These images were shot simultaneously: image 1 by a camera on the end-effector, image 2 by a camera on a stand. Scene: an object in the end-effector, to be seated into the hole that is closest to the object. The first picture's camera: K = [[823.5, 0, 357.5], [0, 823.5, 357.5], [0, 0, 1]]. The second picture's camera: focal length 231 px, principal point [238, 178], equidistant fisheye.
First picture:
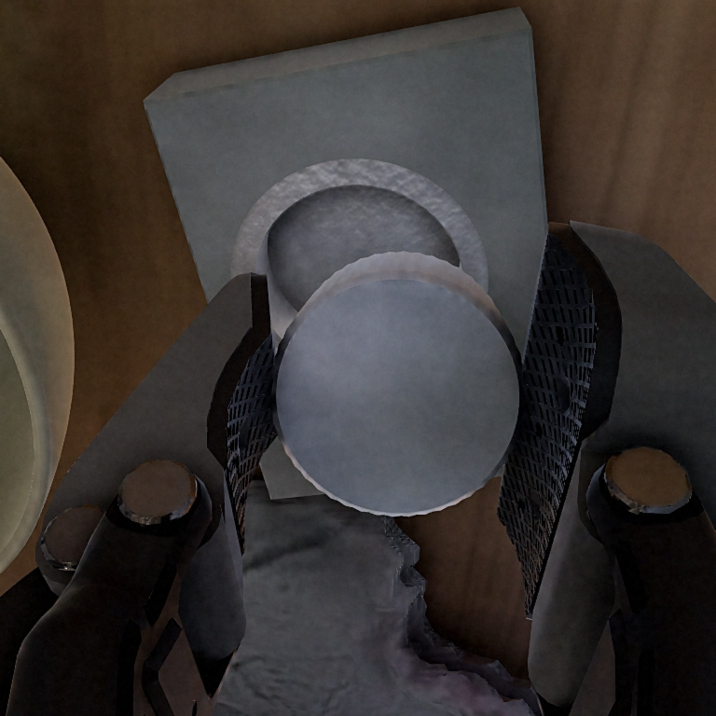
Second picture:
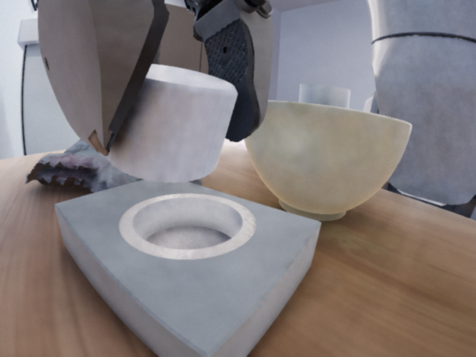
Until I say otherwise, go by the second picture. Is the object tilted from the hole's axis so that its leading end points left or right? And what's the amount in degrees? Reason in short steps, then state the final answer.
Leading end at [161, 149]
20 mm back along its center line: [172, 86]
If it were straight, that would be at [163, 85]
The difference has a component of 10.3 px right
At about 3.38 px/mm, that's 10.3 / 3.38 = 3.0 mm
Its rear end leans asin(3.0 / 20) = 9° that way, so its leading end points left
=> 9 deg left
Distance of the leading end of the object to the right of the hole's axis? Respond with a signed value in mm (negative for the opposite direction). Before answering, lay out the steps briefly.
Leading end at [161, 149], hole at [187, 218]
Gap along the axis ≈ 26.0 mm
Pushed straight in, it lands at [164, 223]
Its miss has a component of 22.9 px left
Scale that way ≈ 2.77 px/mm
Offset = 22.9 / 2.77 = 8.3 mm
=> -8.3
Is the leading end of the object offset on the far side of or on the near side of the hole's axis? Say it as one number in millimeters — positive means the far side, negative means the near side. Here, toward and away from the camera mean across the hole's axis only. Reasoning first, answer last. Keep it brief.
The second picture: leading end at [161, 149], hole at [187, 218]
The first picture: leading end at [400, 360], hole at [358, 284]
Let g be the gap along the axis, d the offset away from the second picture's camera, and s the offset to the right in the second picture
s ≈ -8.3 mm
In the second picture it looks 21.3 mm out along the axis: 0.89 g + 0.45 d + 0.02 s = 21.3
In the first picture it looks 11.3 mm out along the axis: 0.45 g + 0.83 d - 0.32 s = 11.3
Solving: g = 26.0 mm, d = -3.7 mm
=> -3.7
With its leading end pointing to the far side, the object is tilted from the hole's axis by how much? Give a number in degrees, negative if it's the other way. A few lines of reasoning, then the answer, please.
If it were straight, the object would be seen about 80° from end-on
It's seen about 64° from end-on
Its rear end leans 80 - 64 = 16° to the near side, so its leading end points to the far side
=> +16
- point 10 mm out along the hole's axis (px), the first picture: [354, 308]
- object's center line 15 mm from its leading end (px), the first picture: [397, 383]
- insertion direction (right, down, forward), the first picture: [0.07, -0.52, 0.85]
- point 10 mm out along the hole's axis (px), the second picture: [186, 192]
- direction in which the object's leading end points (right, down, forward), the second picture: [-0.28, 0.83, 0.48]
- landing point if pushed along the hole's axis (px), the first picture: [404, 290]
